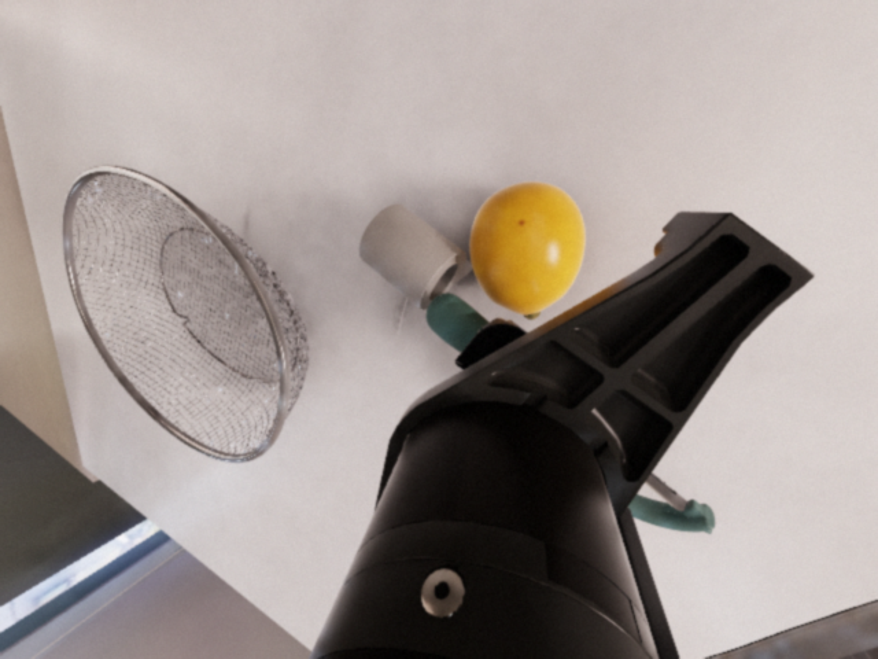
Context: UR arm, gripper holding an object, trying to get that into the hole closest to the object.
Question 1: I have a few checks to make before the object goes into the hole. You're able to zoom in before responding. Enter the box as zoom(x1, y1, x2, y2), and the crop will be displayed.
zoom(390, 220, 530, 360)
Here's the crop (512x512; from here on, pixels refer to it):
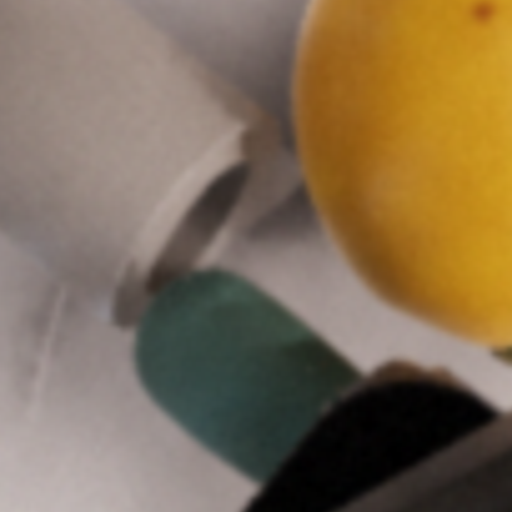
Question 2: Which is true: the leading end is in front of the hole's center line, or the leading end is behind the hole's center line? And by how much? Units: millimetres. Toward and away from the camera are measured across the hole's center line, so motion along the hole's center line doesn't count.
Can't tell exactly from this view: probably between 5.0 mm in front and 7.0 mm behind. A closer look or another angle would help.
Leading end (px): (154, 303)
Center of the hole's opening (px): (198, 229)
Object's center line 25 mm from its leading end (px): (277, 404)
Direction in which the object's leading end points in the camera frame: [-0.74, -0.63, 0.23]
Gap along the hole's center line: 2.8 mm
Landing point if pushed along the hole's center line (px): (141, 292)
